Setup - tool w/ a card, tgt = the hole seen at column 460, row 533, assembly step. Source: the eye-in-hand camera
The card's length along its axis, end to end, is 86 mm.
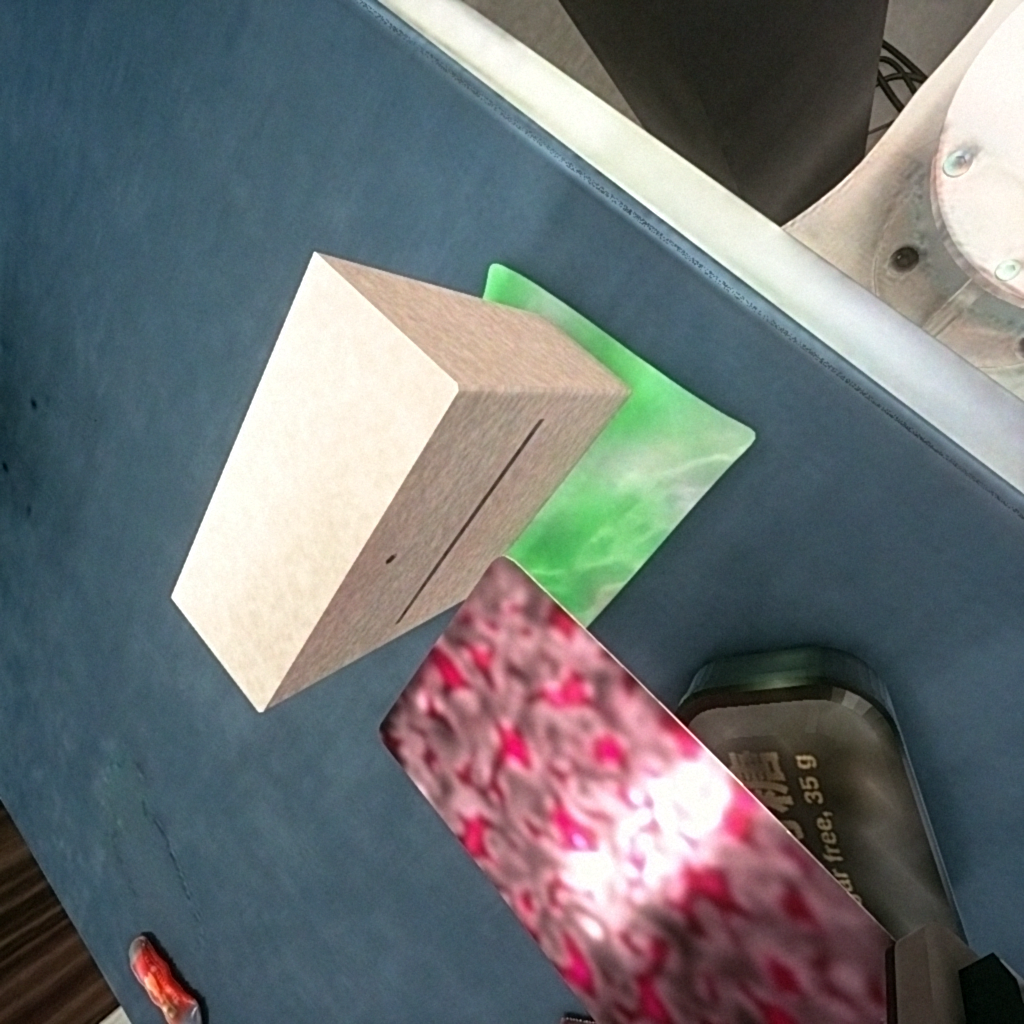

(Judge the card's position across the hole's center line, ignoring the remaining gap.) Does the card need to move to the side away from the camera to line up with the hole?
Yes

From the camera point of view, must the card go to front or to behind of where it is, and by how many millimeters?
To behind, 7.3 mm

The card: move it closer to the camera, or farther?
Farther

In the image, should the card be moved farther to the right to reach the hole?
Yes

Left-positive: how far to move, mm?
-21.2 mm

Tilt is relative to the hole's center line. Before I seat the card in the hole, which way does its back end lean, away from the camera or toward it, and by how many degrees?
Toward the camera, by 5 degrees.
